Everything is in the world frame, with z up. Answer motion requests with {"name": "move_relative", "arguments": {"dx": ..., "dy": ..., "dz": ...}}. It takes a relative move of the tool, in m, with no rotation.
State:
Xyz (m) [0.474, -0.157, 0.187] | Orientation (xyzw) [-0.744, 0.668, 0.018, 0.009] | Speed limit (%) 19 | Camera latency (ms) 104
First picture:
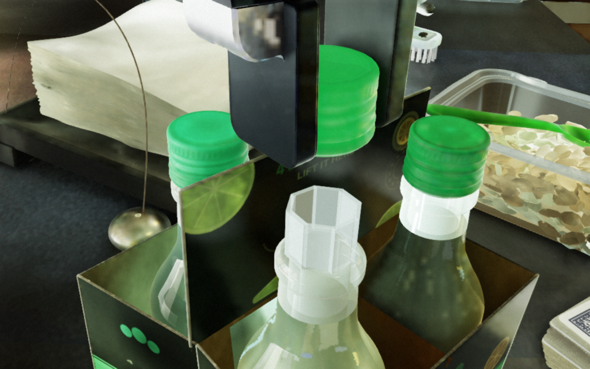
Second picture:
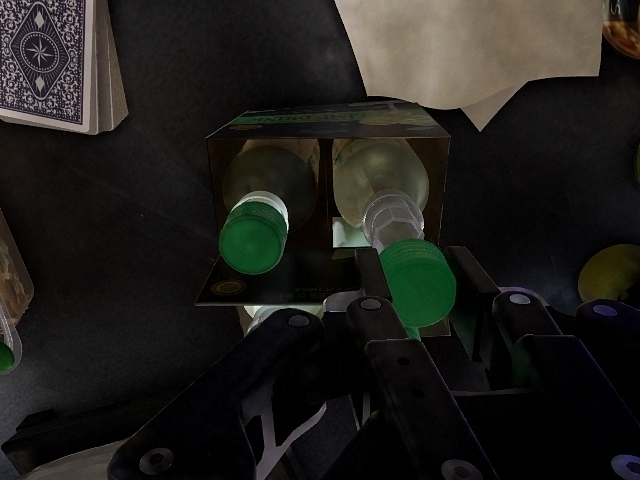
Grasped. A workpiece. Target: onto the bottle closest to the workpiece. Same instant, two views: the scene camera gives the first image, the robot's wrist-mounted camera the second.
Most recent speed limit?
19%

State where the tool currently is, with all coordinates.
[0.474, -0.157, 0.187]

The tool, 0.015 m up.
{"name": "move_relative", "arguments": {"dx": 0.000, "dy": 0.000, "dz": 0.015}}
